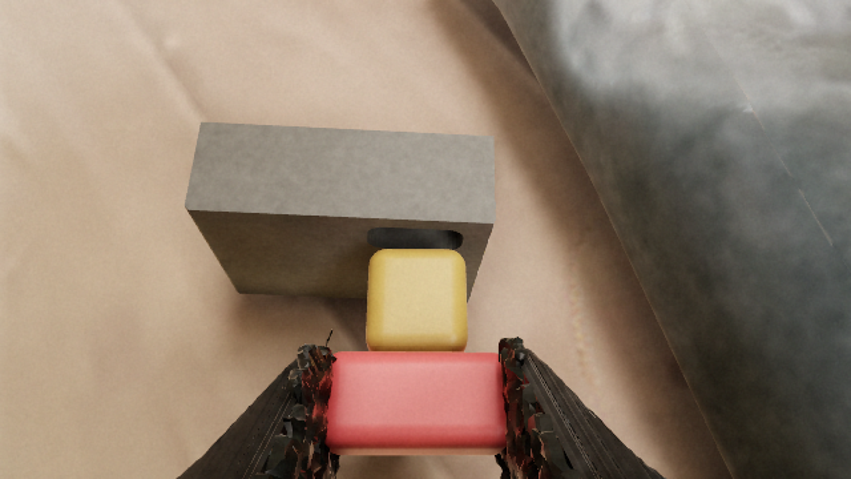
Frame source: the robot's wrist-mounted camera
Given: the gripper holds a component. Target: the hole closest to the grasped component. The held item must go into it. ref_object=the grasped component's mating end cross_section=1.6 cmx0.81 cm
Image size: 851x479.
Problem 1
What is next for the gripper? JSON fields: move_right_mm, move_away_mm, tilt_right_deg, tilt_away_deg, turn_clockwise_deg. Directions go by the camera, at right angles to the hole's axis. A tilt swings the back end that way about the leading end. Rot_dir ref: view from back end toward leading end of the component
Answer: {"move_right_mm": -0.5, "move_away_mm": 1.8, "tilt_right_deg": -2, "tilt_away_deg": 4, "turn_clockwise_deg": 2}
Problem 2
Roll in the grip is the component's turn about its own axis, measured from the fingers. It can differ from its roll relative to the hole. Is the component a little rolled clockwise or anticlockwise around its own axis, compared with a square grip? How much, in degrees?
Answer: Clockwise, 1°
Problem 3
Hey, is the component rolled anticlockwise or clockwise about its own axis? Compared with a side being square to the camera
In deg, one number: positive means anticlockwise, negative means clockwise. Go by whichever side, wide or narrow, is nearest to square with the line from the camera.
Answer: 0
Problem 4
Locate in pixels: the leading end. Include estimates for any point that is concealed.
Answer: (417, 253)
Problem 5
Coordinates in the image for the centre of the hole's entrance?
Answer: (414, 239)
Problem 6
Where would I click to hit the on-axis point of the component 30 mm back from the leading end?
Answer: (417, 435)
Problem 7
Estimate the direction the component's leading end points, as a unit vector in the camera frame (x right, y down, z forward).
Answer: [-0.01, -0.88, 0.47]
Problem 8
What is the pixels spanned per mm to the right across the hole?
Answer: 5.8
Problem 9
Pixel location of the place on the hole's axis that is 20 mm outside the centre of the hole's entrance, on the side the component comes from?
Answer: (410, 352)
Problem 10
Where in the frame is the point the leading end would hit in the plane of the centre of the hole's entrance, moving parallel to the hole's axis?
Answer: (417, 235)
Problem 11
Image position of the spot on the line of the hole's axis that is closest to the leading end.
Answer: (414, 257)
